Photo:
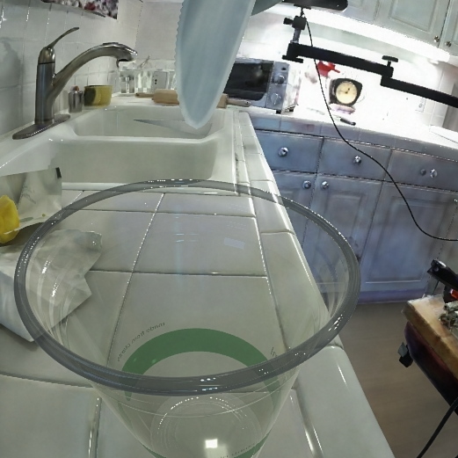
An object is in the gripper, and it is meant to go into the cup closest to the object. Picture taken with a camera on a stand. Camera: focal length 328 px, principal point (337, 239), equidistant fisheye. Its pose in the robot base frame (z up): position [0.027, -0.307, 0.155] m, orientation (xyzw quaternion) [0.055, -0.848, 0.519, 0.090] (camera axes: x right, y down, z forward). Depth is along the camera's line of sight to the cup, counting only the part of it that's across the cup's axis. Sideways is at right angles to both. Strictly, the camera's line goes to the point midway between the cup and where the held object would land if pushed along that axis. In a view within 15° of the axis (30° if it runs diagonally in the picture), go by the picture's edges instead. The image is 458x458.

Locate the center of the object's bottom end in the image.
(193, 128)
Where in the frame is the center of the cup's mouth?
(185, 237)
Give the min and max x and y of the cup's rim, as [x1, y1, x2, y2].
[22, 180, 351, 374]
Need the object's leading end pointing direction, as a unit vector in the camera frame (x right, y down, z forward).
[-0.28, 0.90, 0.33]
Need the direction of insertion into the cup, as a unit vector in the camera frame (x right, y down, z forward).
[-0.21, 0.87, 0.44]
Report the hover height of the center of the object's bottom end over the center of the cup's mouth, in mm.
29.2 mm
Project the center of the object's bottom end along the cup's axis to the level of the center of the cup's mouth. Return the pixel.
(189, 241)
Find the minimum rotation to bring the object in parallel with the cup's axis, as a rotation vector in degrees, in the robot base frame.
[-7, 4, 0]
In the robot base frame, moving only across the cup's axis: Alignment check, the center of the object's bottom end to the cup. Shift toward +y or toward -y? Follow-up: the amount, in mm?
-y, 1.7 mm
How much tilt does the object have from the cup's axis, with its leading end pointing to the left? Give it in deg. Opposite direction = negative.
7
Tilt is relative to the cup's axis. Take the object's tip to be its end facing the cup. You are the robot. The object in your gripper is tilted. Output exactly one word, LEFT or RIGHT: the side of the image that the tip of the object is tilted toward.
LEFT
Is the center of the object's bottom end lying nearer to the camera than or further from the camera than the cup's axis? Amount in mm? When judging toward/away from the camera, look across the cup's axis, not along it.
Nearer, 2.2 mm
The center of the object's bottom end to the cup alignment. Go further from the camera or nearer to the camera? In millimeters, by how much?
Further, 2.2 mm
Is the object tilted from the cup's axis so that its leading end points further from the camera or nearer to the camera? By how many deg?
Nearer, 5°
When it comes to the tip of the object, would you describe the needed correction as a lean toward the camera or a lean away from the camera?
Away
